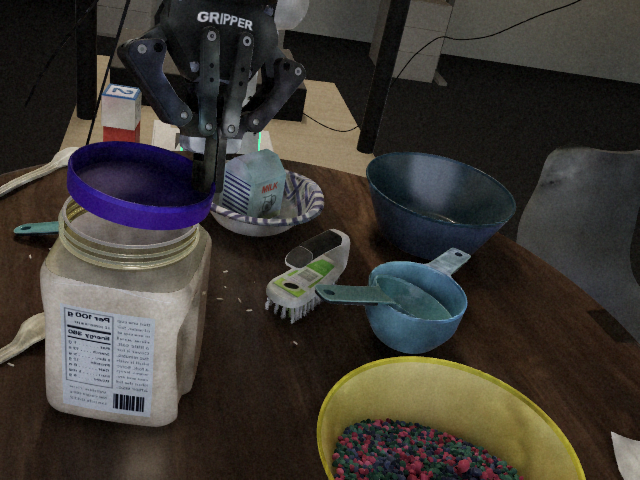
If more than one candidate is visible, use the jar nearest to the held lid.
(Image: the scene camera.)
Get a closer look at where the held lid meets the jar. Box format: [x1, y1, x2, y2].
[0, 50, 310, 360]
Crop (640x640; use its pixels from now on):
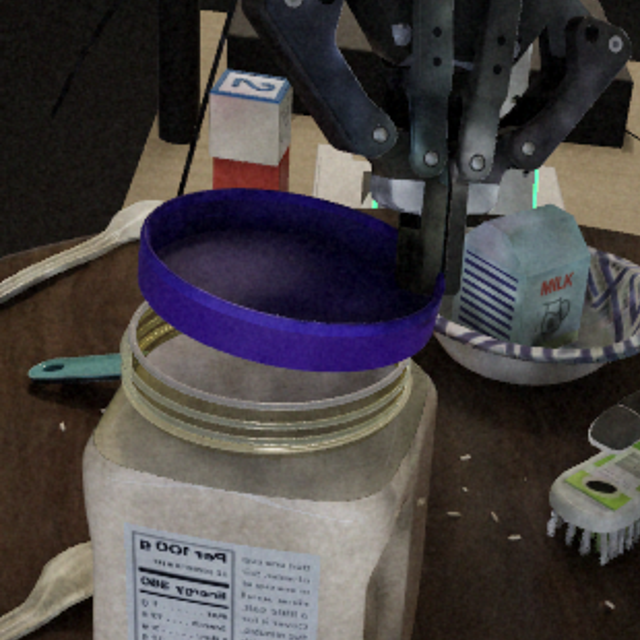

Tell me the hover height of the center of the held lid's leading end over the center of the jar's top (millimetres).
7.4 mm

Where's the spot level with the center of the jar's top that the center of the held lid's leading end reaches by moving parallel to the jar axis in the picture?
(289, 319)

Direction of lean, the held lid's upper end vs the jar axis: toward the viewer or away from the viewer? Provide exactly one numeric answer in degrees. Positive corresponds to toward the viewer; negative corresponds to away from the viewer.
-1

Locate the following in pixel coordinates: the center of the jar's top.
(274, 330)

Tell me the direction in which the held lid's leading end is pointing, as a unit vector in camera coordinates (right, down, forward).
[-0.28, 0.84, 0.46]

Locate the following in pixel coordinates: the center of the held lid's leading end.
(290, 299)

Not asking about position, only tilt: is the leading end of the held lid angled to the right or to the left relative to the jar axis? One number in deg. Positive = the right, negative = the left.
-7

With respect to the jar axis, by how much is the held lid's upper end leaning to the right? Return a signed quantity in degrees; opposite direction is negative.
7

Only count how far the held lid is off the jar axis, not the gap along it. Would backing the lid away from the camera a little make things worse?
Yes

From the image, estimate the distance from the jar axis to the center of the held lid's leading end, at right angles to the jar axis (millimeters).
8.7 mm
